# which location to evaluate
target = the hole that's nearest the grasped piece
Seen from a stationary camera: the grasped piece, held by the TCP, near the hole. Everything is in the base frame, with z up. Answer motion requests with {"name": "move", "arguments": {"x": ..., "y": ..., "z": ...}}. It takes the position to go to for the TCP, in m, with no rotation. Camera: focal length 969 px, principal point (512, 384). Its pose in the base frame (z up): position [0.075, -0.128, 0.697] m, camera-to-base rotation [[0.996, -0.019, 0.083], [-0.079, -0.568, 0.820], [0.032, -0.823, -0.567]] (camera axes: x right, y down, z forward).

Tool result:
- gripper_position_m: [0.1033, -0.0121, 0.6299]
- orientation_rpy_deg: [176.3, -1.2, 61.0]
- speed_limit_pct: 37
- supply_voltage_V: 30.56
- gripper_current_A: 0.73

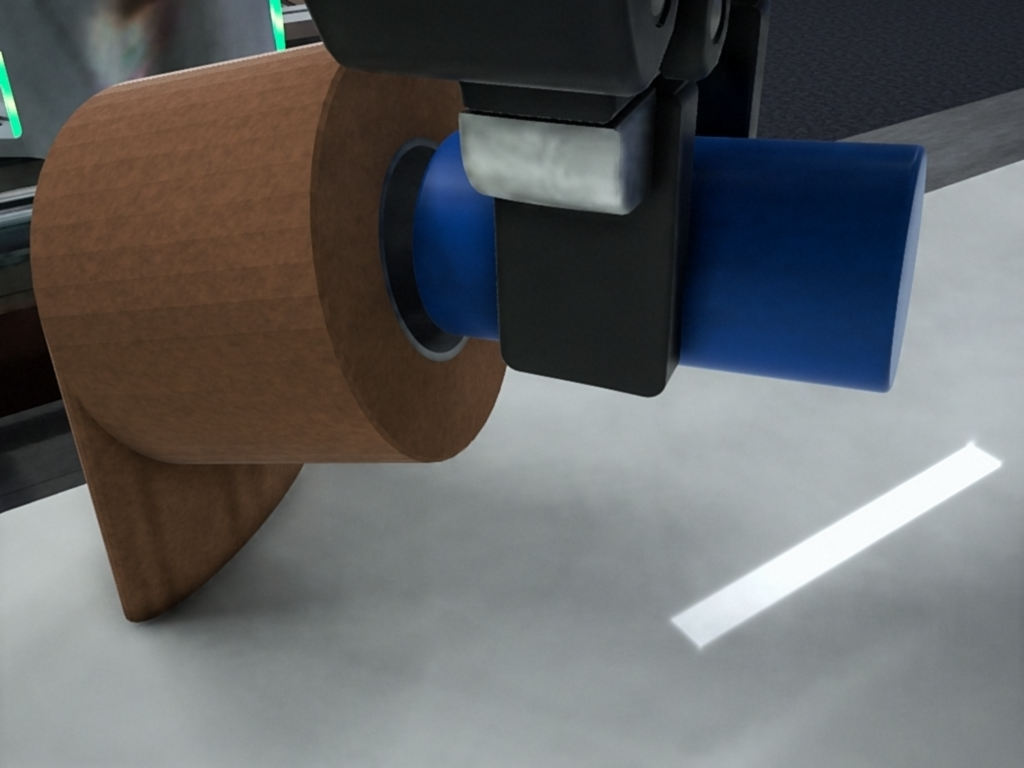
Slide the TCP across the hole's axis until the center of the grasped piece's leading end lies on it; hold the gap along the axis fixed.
{"name": "move", "arguments": {"x": 0.1042, "y": -0.0118, "z": 0.6275}}
